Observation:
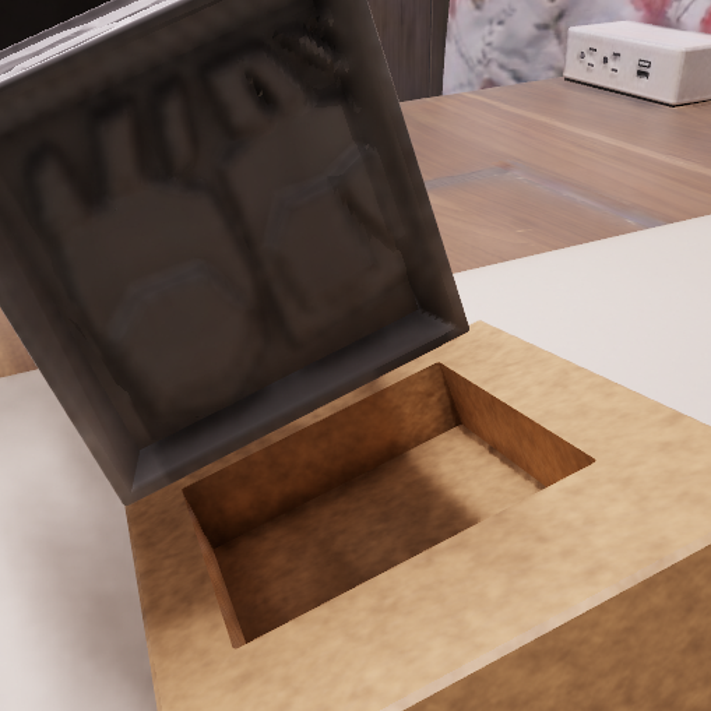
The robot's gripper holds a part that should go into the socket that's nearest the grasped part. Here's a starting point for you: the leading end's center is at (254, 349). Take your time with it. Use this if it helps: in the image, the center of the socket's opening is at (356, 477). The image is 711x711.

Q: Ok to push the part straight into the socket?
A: Not yet. Swing the part's tail end 8° away from the camera, pivoting on its leading end. Shift the part 7 mm right and 5 mm toward the camera. Then guide it straight in.
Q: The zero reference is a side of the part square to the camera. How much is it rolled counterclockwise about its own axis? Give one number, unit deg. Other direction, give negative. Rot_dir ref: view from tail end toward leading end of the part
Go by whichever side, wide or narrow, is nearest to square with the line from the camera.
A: +4
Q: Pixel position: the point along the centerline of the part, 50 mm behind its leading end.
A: (112, 44)
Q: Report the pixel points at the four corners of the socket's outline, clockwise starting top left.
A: (181, 489), (438, 361), (598, 460), (233, 650)
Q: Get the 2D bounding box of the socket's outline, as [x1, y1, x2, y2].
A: [181, 361, 598, 650]
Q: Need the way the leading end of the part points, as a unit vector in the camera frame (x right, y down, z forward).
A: [0.35, 0.79, 0.50]
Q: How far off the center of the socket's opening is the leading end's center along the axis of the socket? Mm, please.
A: 27 mm
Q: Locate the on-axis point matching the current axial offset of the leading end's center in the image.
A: (297, 339)
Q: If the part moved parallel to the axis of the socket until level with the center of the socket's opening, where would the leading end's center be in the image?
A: (314, 482)
